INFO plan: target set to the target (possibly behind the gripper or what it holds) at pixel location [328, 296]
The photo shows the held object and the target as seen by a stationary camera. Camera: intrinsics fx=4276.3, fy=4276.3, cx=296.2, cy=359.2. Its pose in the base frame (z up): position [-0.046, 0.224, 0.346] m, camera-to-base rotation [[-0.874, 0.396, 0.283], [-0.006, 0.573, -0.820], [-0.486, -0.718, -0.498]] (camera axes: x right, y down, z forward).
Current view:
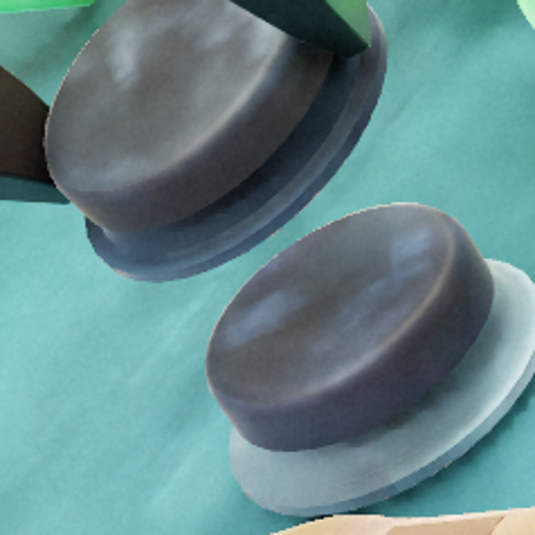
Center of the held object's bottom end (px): [240, 138]
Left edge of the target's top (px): [206, 377]
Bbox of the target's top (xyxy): [203, 197, 455, 395]
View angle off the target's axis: 61°
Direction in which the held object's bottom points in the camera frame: [0.59, 0.59, 0.55]
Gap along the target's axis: 29.1 mm
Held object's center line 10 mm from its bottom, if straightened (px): [208, 89]
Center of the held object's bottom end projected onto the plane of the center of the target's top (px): [333, 278]
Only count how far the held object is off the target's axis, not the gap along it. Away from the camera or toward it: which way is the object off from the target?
away
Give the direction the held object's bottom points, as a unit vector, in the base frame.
[-0.12, -0.12, -0.99]
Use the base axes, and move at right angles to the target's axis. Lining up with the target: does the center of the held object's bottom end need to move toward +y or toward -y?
+y
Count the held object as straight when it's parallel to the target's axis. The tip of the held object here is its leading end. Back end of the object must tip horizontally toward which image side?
Right
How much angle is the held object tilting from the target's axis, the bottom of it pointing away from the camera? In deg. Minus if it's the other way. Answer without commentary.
4
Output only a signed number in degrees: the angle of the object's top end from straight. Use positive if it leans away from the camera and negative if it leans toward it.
-4
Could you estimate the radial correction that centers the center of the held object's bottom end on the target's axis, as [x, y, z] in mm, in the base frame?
[0.8, 4.4, 0.0]
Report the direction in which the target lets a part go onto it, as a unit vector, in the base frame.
[0.00, 0.00, -1.00]
